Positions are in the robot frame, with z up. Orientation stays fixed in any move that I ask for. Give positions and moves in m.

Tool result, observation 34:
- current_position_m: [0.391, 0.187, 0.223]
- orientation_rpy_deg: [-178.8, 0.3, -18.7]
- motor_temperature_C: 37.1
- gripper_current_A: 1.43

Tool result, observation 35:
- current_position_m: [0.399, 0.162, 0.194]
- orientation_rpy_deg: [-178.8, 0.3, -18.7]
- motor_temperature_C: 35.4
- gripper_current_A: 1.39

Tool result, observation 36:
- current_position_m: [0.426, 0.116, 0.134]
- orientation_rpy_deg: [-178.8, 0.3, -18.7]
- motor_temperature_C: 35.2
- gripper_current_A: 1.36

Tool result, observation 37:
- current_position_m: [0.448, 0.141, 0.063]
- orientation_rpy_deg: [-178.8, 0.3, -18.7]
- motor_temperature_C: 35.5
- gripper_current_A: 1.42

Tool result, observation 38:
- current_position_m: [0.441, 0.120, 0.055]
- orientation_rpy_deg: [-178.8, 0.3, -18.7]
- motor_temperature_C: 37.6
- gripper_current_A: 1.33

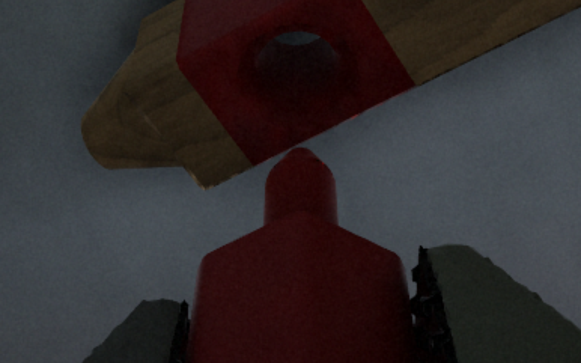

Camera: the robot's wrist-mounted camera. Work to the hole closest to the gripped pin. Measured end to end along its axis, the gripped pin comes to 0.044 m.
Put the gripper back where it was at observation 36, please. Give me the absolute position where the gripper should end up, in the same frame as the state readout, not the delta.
[0.426, 0.116, 0.134]
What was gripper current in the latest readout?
1.33 A
